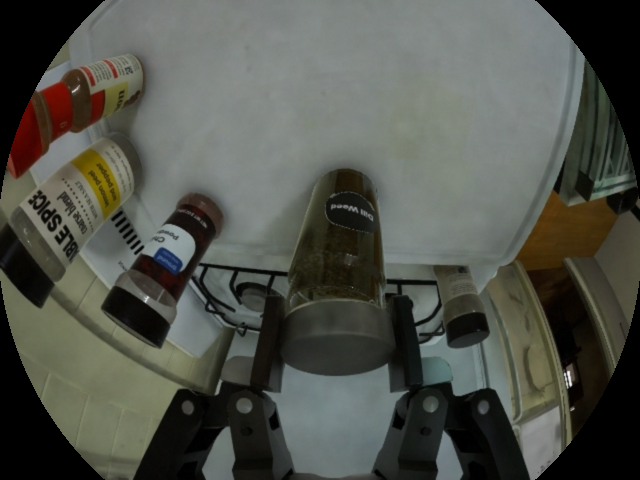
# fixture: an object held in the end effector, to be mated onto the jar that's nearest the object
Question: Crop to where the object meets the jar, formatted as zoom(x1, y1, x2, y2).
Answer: zoom(240, 250, 420, 430)
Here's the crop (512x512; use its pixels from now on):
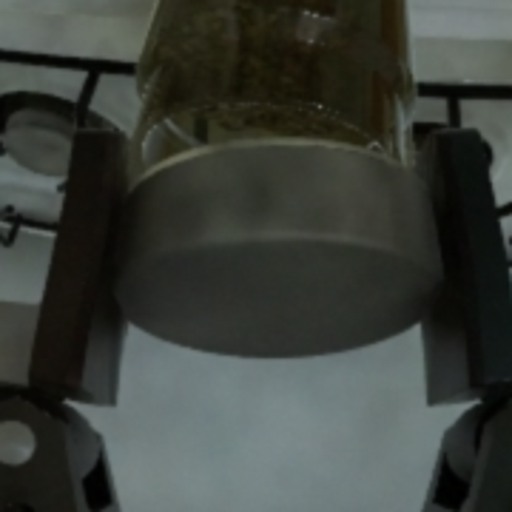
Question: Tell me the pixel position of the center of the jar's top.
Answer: (264, 176)
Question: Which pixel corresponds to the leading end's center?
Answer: (276, 227)
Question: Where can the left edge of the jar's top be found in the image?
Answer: (129, 158)
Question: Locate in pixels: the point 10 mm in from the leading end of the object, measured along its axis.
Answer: (276, 290)
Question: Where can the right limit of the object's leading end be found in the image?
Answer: (428, 225)
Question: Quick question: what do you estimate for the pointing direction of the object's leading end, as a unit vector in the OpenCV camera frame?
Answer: [0.04, -0.62, 0.79]
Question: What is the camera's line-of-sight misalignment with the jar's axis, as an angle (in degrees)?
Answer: 62 deg
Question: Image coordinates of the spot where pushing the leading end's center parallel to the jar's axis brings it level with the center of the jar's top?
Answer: (280, 194)
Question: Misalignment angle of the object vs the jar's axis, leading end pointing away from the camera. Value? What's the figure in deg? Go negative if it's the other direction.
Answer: 6
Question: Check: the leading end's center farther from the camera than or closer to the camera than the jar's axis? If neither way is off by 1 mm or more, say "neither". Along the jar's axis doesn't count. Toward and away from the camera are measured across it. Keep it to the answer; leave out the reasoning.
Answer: farther
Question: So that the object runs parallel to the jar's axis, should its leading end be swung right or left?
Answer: right
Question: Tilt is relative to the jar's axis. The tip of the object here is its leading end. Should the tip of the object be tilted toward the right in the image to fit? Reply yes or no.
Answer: yes
